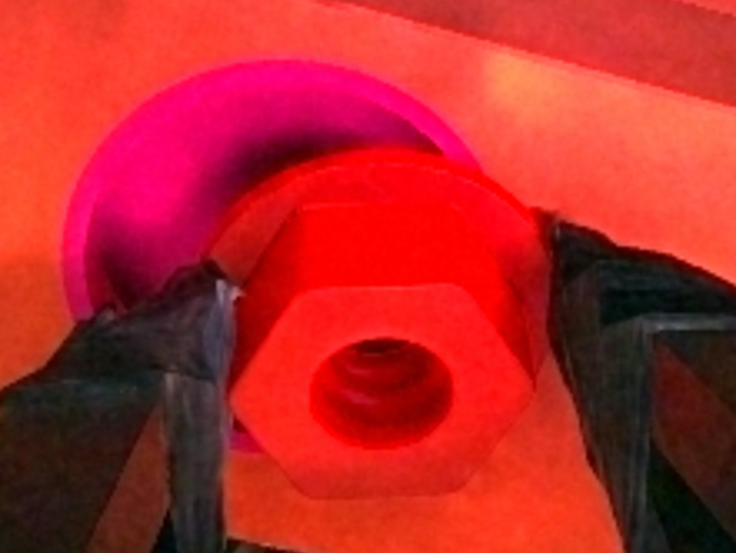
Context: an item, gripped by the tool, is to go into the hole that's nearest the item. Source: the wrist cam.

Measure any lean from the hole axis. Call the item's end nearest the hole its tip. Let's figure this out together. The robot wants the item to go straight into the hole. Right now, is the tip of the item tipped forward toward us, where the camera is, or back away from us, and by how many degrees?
Forward toward us, 9 degrees.
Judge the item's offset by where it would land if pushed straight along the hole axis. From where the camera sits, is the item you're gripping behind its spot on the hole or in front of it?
Behind
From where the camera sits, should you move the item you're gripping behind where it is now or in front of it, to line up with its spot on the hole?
In front
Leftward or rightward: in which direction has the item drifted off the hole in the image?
Rightward
